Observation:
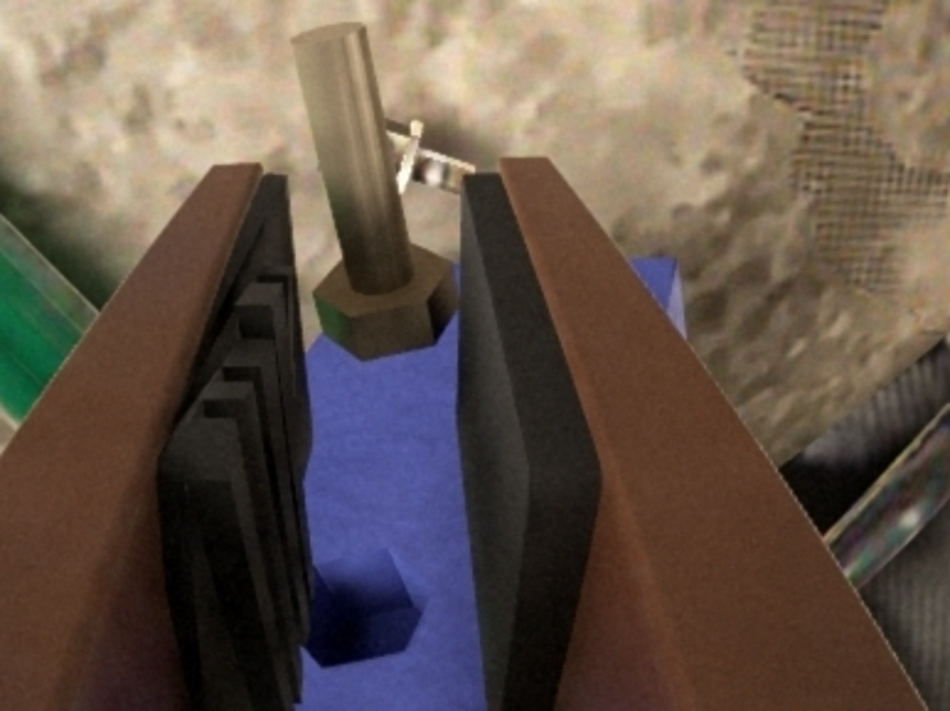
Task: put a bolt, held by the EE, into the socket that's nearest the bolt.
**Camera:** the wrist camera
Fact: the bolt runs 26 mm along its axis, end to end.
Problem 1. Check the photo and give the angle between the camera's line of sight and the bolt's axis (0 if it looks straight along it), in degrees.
58°
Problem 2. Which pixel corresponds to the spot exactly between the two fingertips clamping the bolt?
(383, 309)
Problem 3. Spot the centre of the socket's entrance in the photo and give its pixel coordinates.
(356, 605)
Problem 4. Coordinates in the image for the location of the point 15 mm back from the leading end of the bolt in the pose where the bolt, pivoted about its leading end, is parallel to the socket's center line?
(340, 168)
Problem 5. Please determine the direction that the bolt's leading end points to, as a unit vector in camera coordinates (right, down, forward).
[0.19, 0.87, 0.46]
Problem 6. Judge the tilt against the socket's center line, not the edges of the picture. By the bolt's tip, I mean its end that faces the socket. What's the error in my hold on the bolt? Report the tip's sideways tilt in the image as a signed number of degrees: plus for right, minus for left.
-5°
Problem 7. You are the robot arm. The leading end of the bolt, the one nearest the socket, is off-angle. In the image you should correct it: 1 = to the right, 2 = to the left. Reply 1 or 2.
1
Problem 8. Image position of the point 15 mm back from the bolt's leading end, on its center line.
(356, 164)
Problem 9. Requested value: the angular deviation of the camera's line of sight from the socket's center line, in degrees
40°
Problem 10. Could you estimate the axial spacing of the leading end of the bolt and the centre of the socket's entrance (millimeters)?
35.3 mm
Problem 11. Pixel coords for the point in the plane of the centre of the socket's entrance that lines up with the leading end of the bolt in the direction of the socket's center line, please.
(476, 564)
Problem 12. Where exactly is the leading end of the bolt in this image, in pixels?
(391, 320)
